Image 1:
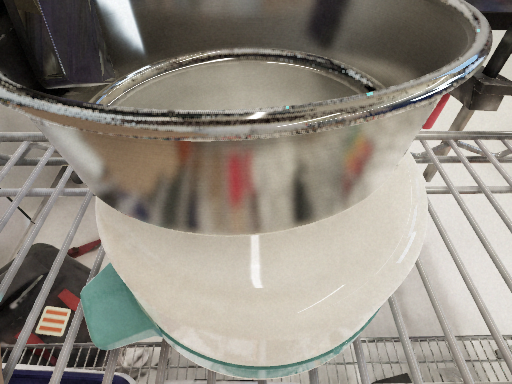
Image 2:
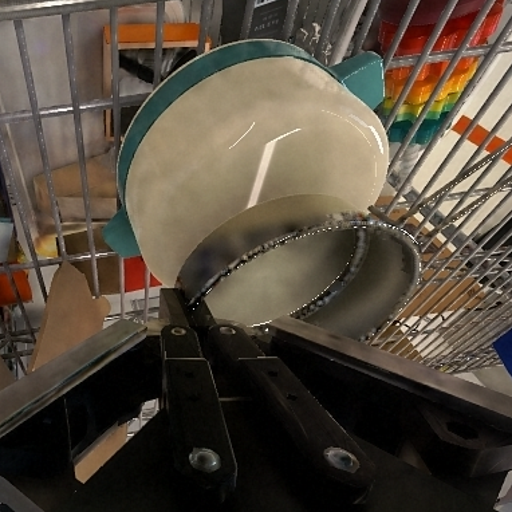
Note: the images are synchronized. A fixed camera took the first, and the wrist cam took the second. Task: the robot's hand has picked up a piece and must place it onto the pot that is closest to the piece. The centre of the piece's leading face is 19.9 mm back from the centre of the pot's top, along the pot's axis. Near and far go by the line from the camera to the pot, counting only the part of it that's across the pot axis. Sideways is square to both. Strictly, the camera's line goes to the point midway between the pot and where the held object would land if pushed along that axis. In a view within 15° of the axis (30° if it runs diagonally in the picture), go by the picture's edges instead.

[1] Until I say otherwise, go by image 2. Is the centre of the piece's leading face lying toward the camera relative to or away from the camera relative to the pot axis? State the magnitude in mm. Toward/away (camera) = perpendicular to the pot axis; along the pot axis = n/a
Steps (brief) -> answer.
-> Image 2: leading end at (264, 273), pot at (264, 232)
Image 1: leading end at (241, 118), pot at (262, 154)
Let g be the gap along the axis, d the offset away from image 2's camera, and s the offset to the right in image 2
s ≈ -9.5 mm
In image 2 it looks 16.4 mm out along the axis: 0.79 g + 0.61 d + 0.02 s = 16.4
In image 1 it looks 10.1 mm out along the axis: 0.74 g - 0.54 d + 0.41 s = 10.1
Solving: g = 19.9 mm, d = 1.4 mm
=> 1.4 mm away

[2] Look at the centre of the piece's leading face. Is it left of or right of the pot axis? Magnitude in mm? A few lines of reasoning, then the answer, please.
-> Leading end at (264, 273), pot at (264, 232)
Gap along the axis ≈ 19.9 mm
Pushed straight on, it lands at (247, 243)
Its miss has a component of 21.0 px left
Scale that way ≈ 2.2 px/mm
Offset = 21.0 / 2.2 = 9.5 mm
=> 9.5 mm left

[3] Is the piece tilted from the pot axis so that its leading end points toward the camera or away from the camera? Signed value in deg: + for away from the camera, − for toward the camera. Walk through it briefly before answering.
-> If it were straight, the piece would be seen about 57° from end-on
It's seen about 52° from end-on
Its back end leans 57 - 52 = 5° toward the camera, so its leading end points away from the camera
=> 5
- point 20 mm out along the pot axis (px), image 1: (265, 106)
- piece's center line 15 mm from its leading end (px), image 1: (238, 66)
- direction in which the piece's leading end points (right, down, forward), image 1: [0.02, 0.71, 0.71]
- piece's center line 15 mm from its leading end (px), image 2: (278, 296)
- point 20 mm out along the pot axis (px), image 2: (283, 261)
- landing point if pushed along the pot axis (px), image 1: (242, 167)

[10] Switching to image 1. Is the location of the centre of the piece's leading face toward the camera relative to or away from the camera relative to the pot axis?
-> toward

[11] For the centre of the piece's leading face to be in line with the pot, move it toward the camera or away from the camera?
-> away
